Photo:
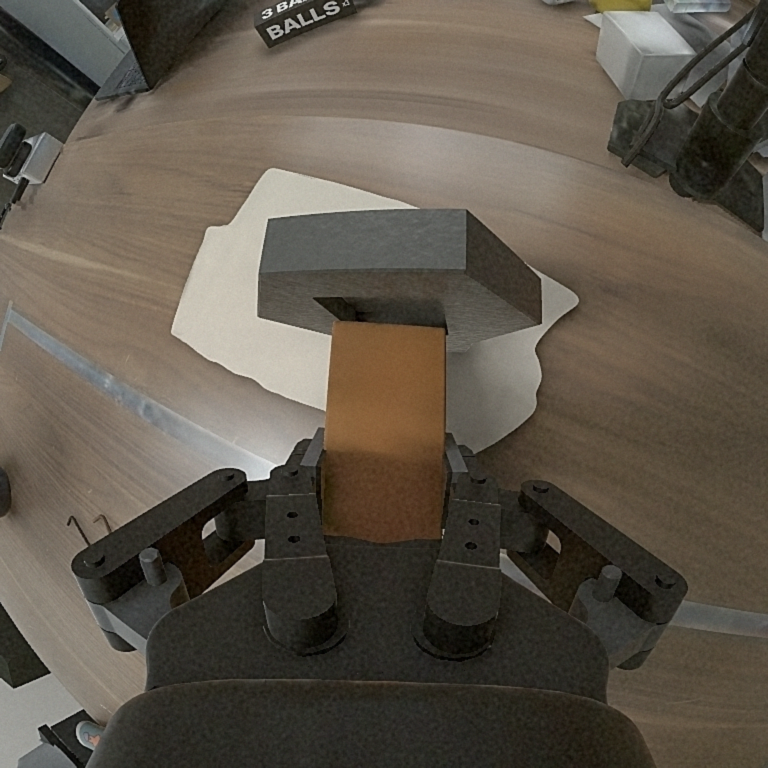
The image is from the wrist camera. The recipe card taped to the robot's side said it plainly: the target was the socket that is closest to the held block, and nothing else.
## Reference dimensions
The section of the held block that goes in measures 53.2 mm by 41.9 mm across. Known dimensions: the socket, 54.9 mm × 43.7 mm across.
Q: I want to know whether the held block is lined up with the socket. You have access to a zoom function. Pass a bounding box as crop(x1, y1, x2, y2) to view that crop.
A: crop(200, 220, 550, 570)
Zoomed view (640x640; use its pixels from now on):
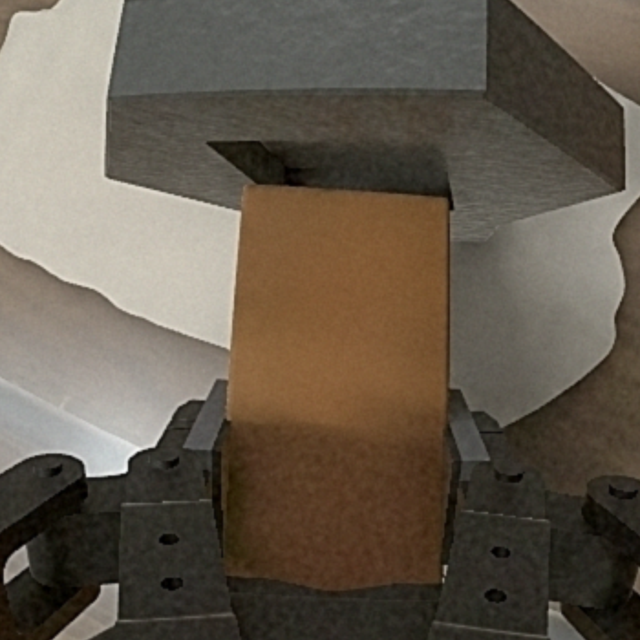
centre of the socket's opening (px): (346, 180)
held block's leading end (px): (344, 230)
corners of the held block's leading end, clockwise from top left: (243, 180), (450, 194), (419, 268), (265, 257)
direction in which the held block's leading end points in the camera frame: [0.07, -0.97, 0.24]
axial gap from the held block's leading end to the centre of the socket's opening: 7.9 mm
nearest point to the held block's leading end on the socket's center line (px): (344, 216)
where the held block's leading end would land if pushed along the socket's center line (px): (346, 197)

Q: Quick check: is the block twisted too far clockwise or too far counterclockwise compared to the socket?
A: clockwise

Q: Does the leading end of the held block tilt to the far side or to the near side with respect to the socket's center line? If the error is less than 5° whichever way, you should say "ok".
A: far side

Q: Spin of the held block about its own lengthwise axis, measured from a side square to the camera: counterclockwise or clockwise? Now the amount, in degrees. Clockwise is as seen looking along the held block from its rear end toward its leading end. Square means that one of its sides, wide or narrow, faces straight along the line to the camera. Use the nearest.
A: 0°

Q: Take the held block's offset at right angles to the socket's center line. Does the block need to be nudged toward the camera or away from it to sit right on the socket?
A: Toward it
